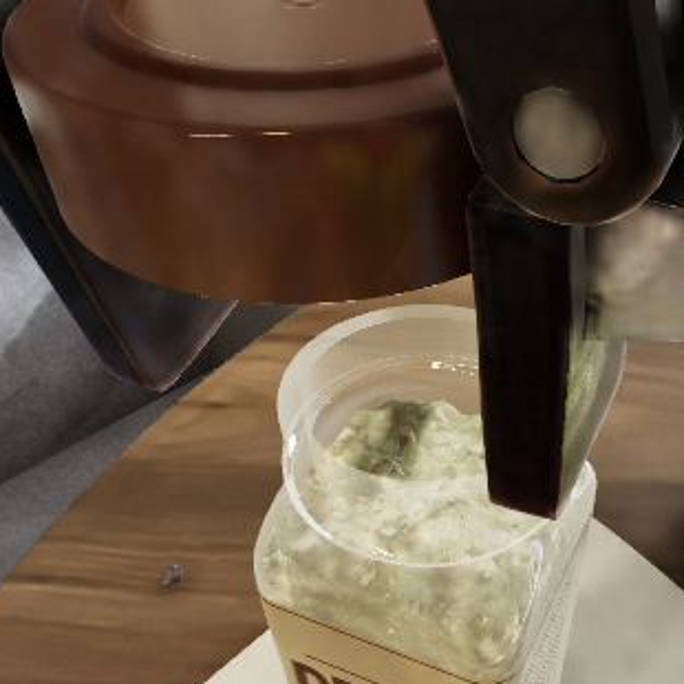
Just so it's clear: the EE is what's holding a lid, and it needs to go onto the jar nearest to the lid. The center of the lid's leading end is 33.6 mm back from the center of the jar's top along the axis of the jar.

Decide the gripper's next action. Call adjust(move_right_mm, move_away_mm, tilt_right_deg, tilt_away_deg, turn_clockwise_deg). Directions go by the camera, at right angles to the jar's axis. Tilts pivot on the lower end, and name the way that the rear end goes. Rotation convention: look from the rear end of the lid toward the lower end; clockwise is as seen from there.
adjust(8.9, 7.5, 0, 0, 0)
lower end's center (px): [323, 160]
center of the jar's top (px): [426, 391]
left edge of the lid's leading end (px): [62, 170]
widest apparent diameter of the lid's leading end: 517 px
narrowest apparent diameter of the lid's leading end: 244 px
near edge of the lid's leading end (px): [322, 307]
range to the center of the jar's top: 10.6 cm
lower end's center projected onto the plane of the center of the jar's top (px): [358, 436]
